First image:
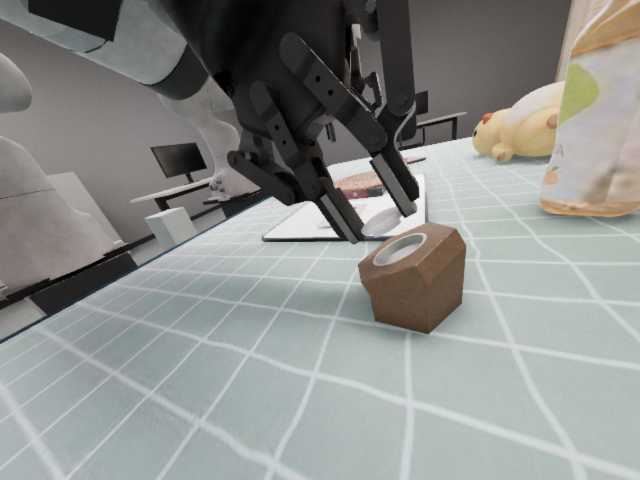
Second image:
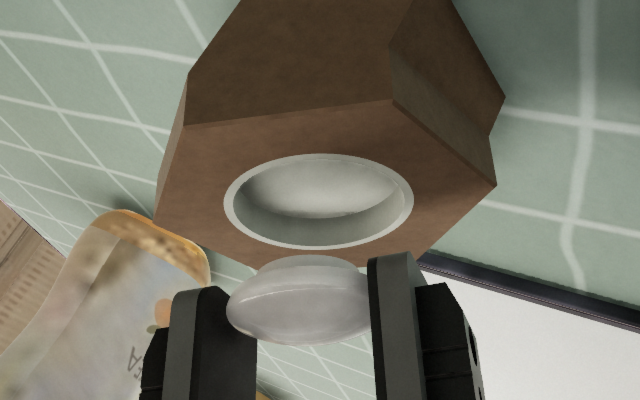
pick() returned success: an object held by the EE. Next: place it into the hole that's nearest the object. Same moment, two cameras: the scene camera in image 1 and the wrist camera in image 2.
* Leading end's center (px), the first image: (387, 228)
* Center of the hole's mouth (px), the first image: (398, 248)
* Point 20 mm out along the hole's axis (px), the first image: (381, 223)
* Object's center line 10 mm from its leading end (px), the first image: (378, 215)
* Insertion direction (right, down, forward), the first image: [0.56, 0.82, 0.09]
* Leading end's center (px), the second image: (308, 277)
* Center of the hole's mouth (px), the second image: (318, 207)
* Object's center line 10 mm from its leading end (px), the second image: (309, 329)
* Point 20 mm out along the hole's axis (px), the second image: (321, 301)
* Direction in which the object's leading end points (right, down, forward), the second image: [-0.03, -0.86, 0.50]
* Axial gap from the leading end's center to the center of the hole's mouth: 15.9 mm
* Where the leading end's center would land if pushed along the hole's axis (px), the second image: (306, 203)
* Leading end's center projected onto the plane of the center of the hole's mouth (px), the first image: (400, 249)
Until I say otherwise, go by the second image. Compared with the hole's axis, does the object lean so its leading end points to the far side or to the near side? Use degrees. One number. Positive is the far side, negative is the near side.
-0.5
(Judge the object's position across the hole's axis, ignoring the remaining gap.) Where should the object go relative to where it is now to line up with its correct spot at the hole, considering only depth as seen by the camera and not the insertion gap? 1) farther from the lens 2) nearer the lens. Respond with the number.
1
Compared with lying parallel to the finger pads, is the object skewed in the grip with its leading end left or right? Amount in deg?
0.0°
